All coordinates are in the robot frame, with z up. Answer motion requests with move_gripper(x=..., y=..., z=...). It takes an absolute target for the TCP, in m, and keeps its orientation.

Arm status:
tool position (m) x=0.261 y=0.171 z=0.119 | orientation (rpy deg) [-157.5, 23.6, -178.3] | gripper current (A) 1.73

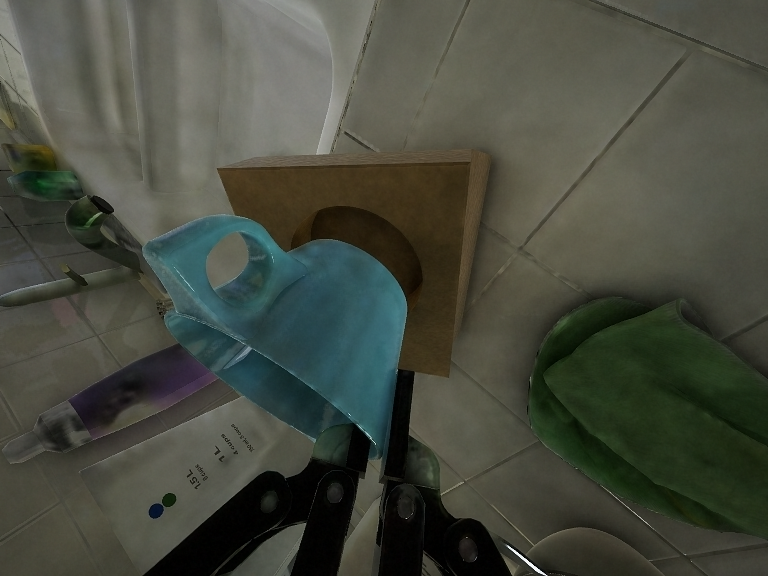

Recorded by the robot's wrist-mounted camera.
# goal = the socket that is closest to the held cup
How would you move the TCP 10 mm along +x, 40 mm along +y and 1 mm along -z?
move_gripper(x=0.271, y=0.211, z=0.118)
